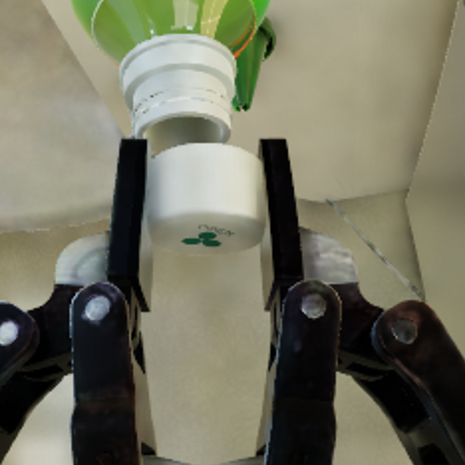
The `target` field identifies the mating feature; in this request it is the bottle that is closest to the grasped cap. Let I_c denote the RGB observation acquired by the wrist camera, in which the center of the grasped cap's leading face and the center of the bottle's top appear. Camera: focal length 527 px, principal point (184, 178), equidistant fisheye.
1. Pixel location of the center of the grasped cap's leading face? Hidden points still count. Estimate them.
(205, 172)
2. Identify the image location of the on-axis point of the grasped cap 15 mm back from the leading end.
(205, 227)
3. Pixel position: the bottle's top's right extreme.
(231, 133)
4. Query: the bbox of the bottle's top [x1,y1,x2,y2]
[134, 112, 230, 160]
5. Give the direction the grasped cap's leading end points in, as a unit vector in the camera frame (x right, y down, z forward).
[0.02, -0.88, 0.47]
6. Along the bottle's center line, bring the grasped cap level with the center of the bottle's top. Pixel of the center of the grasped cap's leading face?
(202, 137)
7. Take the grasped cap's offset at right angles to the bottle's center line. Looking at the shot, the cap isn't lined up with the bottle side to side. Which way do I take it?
Left
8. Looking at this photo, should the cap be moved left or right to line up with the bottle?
It should be moved left.
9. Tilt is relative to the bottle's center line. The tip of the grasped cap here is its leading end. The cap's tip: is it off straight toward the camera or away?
Away, by 3°.
